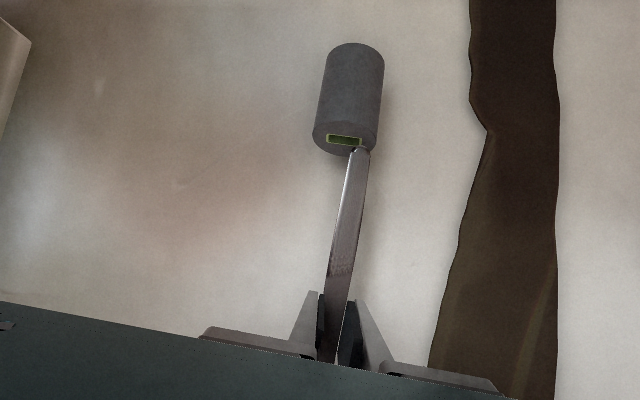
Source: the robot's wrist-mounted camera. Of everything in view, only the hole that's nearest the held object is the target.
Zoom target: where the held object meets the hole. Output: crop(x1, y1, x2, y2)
crop(290, 100, 420, 230)
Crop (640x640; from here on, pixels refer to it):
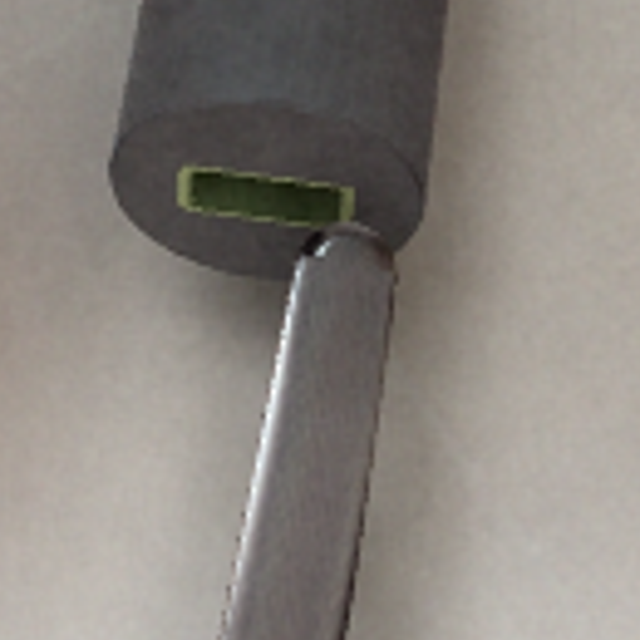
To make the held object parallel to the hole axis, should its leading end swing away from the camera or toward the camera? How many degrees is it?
Away, 9°
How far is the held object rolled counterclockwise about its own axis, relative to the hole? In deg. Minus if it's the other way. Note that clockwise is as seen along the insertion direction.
-2
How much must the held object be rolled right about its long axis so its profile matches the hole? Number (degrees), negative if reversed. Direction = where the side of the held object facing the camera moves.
-2
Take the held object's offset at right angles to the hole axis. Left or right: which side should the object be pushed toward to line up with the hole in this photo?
left
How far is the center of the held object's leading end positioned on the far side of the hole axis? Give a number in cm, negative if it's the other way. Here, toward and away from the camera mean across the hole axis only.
0.0
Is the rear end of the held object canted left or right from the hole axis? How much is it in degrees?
Left, 1°
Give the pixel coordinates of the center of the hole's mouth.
(265, 198)
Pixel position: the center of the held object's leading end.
(353, 222)
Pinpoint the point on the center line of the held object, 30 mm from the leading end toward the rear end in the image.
(305, 527)
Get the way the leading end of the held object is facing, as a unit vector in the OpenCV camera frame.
[0.17, -0.95, 0.26]
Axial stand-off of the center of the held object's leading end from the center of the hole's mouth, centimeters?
0.1 cm
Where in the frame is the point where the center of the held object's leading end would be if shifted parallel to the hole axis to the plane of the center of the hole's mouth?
(355, 210)
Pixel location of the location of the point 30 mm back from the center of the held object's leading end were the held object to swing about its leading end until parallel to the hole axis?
(316, 510)
